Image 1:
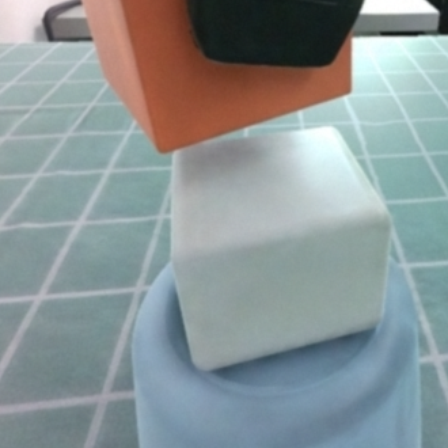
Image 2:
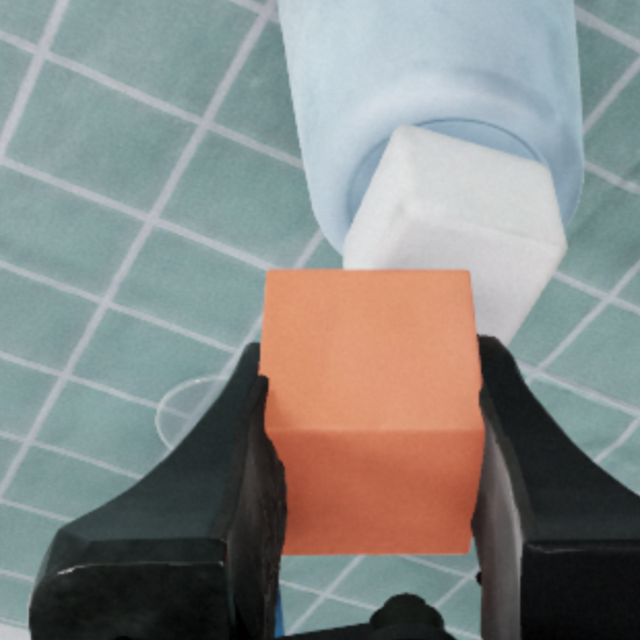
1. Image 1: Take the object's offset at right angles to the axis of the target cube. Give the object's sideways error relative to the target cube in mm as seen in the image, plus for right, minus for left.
-7.1 mm
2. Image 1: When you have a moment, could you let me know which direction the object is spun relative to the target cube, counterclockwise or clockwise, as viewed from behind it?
Counterclockwise
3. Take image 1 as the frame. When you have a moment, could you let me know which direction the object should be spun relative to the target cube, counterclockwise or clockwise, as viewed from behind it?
Clockwise
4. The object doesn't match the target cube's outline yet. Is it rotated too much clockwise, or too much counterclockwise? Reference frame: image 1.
It's rotated too much counterclockwise.
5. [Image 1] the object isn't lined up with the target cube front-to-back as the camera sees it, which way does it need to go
forward, toward the camera
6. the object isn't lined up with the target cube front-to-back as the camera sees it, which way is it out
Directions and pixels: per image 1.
back, away from the camera
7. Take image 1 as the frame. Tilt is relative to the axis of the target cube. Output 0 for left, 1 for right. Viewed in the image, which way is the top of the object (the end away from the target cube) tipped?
0
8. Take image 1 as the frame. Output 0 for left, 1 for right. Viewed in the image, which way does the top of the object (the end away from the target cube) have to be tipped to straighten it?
1
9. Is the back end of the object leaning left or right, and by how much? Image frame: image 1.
Left, 2°
